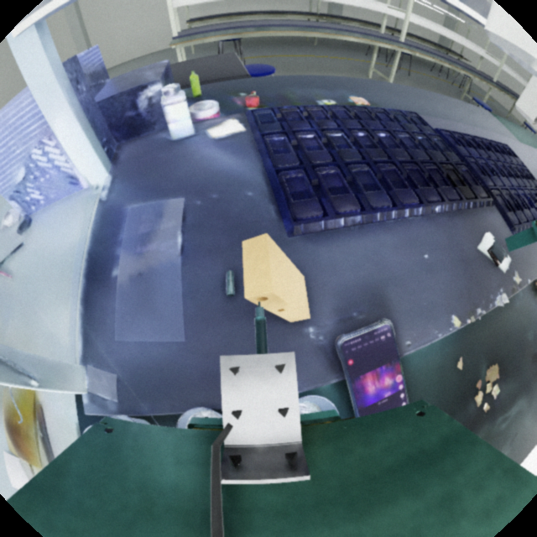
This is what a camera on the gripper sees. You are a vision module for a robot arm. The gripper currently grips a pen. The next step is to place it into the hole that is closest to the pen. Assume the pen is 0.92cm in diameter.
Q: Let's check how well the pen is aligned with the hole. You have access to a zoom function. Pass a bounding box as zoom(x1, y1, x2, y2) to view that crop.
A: zoom(190, 270, 290, 370)
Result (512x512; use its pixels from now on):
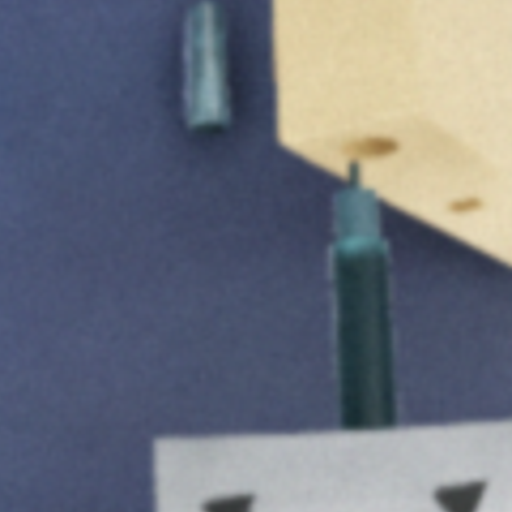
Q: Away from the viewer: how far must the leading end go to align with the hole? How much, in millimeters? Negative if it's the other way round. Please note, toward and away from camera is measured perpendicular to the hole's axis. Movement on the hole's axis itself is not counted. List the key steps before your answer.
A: Leading end at [353, 160], hole at [369, 148]
Gap along the axis ≈ 2.8 mm
Pushed straight in, it lands at [352, 143]
Its miss has a component of 6.0 px toward the viewer
Scale that way ≈ 2.0 px/mm
Offset = 6.0 / 2.0 = 3.0 mm
Answer: 3.0
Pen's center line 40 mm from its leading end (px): [368, 408]
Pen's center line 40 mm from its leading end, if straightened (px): [373, 407]
